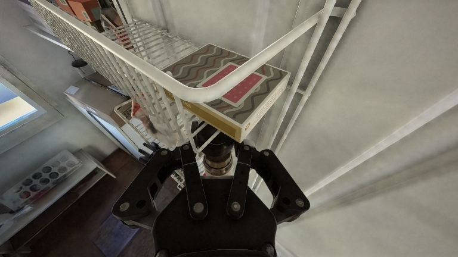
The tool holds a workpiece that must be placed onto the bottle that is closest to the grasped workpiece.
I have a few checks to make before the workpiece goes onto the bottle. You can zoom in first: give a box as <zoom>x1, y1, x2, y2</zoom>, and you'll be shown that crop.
<zoom>150, 90, 250, 190</zoom>
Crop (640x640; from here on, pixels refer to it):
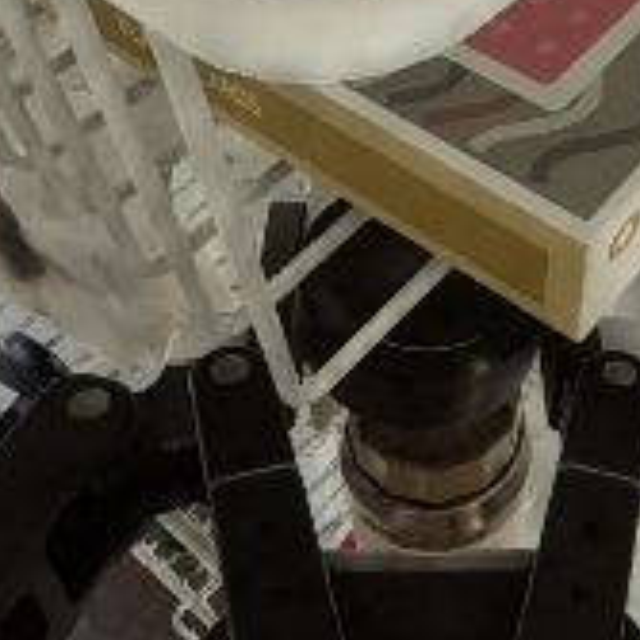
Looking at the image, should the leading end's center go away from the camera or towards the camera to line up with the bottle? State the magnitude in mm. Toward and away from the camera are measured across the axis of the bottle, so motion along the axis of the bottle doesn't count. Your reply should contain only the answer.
4.9 mm away
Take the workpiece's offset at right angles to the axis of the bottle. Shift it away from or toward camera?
Away
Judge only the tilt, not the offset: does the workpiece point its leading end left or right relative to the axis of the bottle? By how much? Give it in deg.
4° left
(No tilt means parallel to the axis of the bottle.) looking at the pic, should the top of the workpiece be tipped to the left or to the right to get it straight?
left
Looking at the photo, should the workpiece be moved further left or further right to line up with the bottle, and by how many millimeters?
Further right, 1.5 mm
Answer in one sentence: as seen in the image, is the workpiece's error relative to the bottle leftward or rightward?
Its error is leftward.
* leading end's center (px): [420, 325]
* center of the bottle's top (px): [432, 390]
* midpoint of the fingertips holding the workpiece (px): [428, 237]
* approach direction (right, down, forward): [-0.02, 0.62, 0.79]
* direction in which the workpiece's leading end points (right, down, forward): [-0.10, 0.61, 0.78]
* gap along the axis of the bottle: 32.9 mm
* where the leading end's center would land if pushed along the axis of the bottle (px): [427, 410]
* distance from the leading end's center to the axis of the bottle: 5.1 mm
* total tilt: 5°
